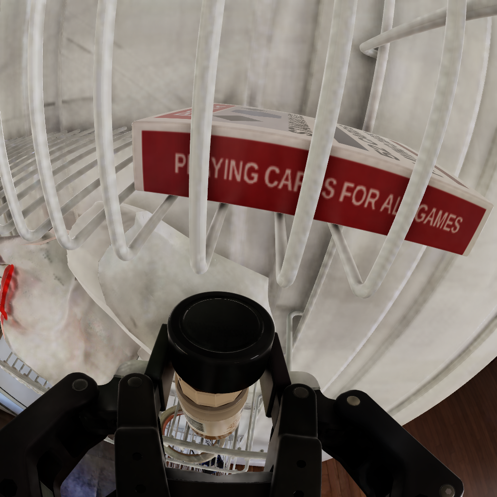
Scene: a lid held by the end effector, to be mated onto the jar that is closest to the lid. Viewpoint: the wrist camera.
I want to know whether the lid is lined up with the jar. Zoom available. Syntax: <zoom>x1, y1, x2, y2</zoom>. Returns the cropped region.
<zoom>130, 280, 310, 460</zoom>
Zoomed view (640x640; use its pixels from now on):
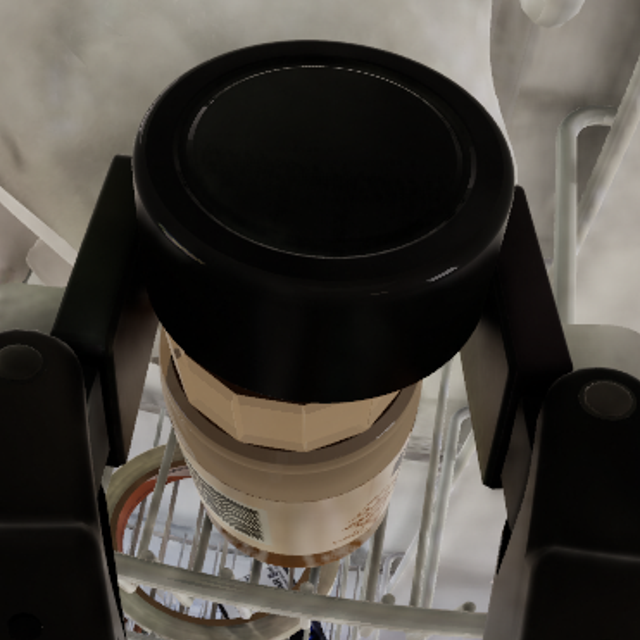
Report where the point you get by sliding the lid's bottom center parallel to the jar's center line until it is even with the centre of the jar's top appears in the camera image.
(313, 317)
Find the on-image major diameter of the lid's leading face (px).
345 px
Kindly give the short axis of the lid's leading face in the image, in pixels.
253 px
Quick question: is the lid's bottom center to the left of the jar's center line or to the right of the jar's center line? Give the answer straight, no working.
Right
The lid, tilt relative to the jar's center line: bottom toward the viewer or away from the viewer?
Toward
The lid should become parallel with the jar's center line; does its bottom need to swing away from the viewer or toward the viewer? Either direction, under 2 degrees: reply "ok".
Away
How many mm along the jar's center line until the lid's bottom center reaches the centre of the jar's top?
15.9 mm
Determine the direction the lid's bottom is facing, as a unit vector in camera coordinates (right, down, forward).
[-0.12, 0.90, 0.41]
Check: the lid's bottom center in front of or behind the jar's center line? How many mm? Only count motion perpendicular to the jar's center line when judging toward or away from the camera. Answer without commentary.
In front, 3.7 mm
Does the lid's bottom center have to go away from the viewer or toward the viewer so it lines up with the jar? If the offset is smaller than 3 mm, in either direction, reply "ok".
Away
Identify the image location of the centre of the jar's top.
(290, 294)
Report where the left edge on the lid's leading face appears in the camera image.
(145, 247)
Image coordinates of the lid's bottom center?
(316, 261)
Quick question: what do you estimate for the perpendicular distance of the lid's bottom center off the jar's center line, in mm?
5.0 mm
